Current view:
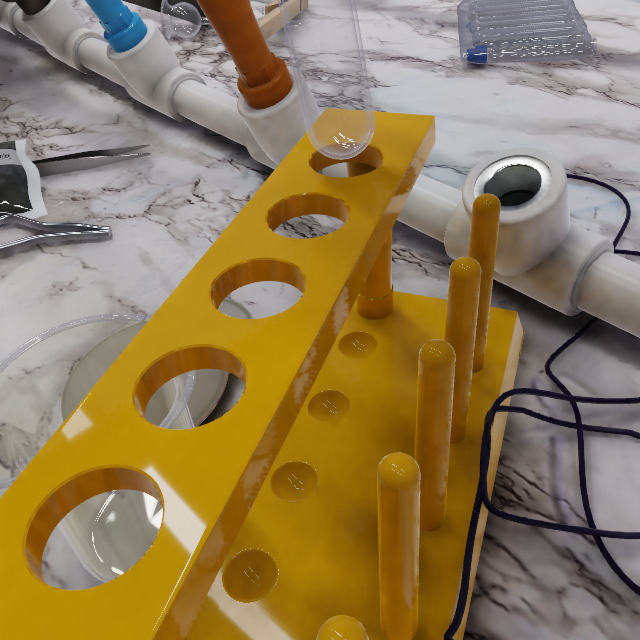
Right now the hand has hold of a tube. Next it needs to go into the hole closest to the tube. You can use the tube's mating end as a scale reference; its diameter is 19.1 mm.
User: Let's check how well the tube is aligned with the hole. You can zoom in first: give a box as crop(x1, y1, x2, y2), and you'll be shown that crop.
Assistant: crop(190, 0, 450, 260)
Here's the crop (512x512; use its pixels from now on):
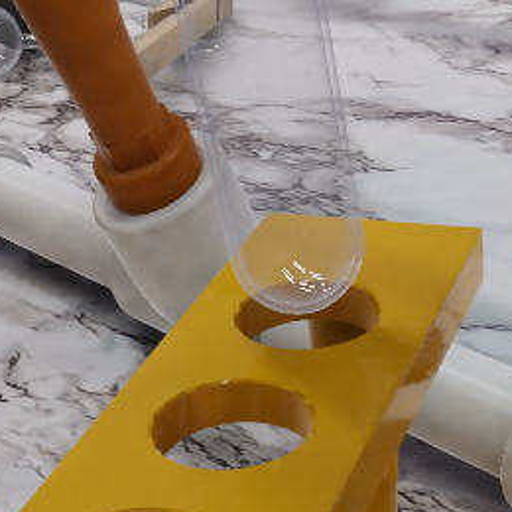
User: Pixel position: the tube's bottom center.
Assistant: (309, 310)
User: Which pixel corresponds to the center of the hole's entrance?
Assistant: (308, 312)
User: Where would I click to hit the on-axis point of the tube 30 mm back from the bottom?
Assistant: (267, 95)
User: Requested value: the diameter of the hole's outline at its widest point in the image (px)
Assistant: 144 px
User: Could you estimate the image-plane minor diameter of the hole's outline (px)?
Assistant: 67 px
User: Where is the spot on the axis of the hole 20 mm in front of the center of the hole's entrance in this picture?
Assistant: (300, 184)
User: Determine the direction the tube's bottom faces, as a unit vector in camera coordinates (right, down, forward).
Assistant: [0.21, 0.85, 0.49]
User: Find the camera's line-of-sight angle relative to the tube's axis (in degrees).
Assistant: 74°
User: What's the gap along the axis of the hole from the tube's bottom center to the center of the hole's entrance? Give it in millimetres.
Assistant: 3.4 mm
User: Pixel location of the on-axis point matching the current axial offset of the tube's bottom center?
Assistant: (306, 291)
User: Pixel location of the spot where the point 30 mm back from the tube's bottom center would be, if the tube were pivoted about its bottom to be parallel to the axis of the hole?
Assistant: (296, 101)
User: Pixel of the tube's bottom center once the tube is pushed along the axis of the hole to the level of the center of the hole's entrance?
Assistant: (310, 331)
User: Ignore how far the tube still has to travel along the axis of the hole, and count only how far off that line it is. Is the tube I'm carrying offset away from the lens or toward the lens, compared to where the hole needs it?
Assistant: It's offset toward the lens.
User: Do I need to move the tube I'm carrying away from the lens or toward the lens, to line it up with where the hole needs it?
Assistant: I need to move it away from the lens.
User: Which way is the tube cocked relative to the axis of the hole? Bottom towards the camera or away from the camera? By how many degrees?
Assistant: Towards, 11°
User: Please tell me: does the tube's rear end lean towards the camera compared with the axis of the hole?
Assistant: No
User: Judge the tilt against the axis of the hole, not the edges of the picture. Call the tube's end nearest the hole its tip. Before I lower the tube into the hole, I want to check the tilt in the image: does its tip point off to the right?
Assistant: Yes
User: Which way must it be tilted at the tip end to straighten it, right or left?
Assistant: left
